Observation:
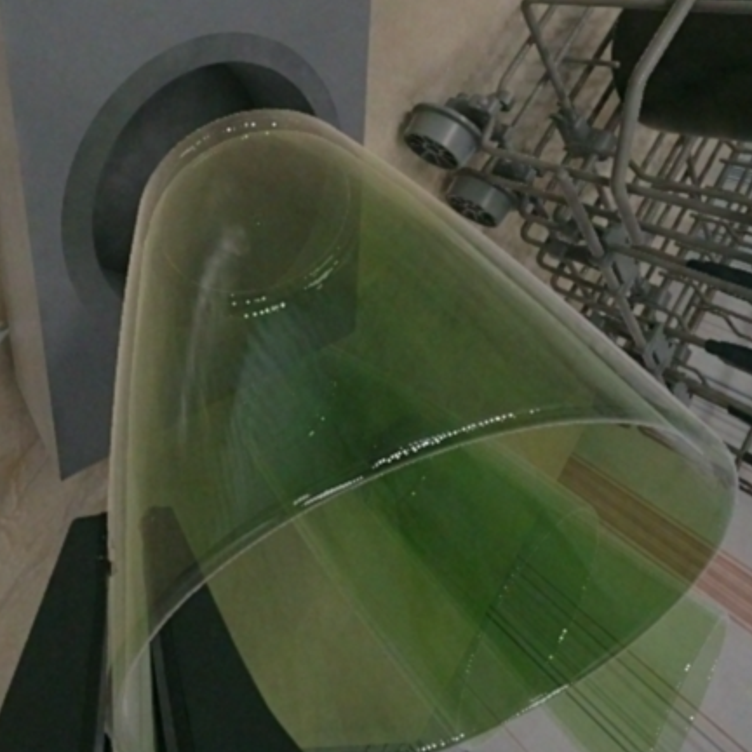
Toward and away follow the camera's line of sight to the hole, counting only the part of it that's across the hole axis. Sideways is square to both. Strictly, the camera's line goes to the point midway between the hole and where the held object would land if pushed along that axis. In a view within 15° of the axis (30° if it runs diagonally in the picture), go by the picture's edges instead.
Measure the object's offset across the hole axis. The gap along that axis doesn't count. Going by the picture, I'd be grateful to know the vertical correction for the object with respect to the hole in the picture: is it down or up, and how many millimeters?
Down, 0.8 mm

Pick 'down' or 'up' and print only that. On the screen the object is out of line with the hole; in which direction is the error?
up

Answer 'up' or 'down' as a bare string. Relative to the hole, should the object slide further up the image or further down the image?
down

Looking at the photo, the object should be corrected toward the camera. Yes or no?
Yes

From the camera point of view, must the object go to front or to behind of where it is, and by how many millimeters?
To front, 1.3 mm

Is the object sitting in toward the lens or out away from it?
out

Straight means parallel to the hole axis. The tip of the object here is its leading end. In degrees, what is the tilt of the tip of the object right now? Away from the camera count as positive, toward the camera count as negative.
+10°

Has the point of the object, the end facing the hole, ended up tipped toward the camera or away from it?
Away from it

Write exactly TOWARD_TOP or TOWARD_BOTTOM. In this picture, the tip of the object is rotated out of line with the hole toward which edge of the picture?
TOWARD_TOP

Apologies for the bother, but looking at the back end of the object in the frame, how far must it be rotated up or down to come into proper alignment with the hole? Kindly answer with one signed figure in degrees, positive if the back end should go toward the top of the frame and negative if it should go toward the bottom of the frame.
+21°

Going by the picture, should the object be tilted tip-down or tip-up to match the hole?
tip-down
